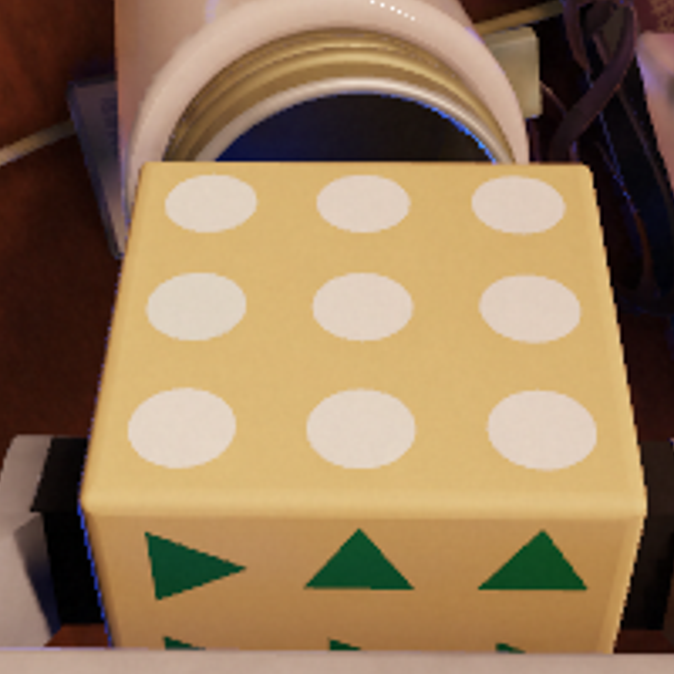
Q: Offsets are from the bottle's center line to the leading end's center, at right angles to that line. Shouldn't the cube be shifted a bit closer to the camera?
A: Yes
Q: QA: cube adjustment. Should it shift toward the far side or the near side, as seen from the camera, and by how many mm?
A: Near side, 4.3 mm
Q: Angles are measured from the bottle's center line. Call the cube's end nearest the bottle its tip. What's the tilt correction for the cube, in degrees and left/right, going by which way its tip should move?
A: 12° left
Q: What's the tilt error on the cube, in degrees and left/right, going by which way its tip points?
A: 12° right
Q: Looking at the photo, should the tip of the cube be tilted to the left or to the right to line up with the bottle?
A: To the left.
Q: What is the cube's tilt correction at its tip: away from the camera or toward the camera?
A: The tip needs 9° away from the camera.
